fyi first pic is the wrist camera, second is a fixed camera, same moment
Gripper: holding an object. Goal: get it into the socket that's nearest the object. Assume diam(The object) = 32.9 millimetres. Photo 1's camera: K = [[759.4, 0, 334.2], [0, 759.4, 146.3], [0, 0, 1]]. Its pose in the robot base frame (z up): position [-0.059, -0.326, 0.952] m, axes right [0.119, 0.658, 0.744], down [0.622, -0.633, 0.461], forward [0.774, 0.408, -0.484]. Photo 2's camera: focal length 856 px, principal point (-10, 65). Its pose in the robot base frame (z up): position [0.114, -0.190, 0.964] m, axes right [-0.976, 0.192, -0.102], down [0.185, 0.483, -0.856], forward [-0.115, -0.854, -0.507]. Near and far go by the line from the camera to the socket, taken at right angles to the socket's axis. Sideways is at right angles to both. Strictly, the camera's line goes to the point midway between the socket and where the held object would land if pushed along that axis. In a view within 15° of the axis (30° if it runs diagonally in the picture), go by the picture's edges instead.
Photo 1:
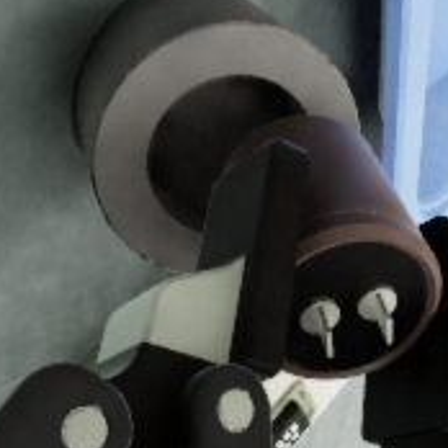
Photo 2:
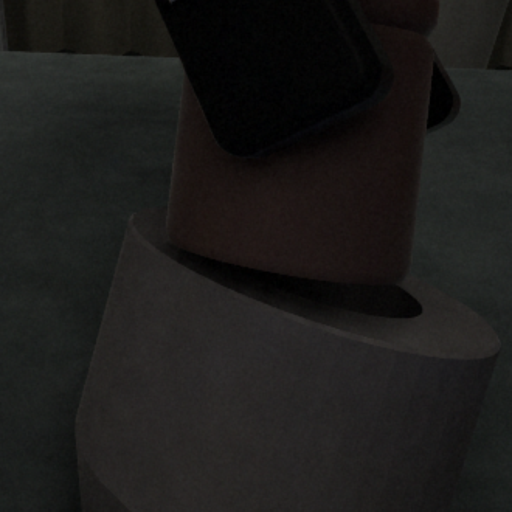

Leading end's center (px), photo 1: (298, 183)
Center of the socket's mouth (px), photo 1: (234, 157)
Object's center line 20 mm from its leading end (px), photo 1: (321, 242)
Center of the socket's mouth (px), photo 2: (302, 267)
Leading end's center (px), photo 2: (281, 256)
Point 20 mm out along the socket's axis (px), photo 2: (338, 144)
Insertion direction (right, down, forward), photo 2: [-0.24, 0.97, 0.10]
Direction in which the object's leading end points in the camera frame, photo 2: [-0.12, 0.99, -0.04]
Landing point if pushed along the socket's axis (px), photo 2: (274, 280)
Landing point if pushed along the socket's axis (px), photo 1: (292, 177)

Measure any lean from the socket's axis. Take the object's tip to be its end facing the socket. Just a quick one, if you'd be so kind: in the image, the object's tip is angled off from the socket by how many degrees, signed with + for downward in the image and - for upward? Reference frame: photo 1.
-8°

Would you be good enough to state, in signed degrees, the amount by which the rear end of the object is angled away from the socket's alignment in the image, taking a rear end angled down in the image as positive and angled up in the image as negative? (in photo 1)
+8°

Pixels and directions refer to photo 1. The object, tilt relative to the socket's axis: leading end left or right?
Right

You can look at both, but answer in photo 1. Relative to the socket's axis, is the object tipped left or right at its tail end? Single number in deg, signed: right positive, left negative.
-7

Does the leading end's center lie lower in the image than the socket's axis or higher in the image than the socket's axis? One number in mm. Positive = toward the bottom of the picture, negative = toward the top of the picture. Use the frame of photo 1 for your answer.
6.3

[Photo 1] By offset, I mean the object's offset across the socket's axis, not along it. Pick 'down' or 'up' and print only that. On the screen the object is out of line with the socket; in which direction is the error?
down

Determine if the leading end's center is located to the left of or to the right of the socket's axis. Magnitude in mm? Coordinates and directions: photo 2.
3.2 mm left

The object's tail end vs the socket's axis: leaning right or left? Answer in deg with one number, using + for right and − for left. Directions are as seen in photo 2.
-9
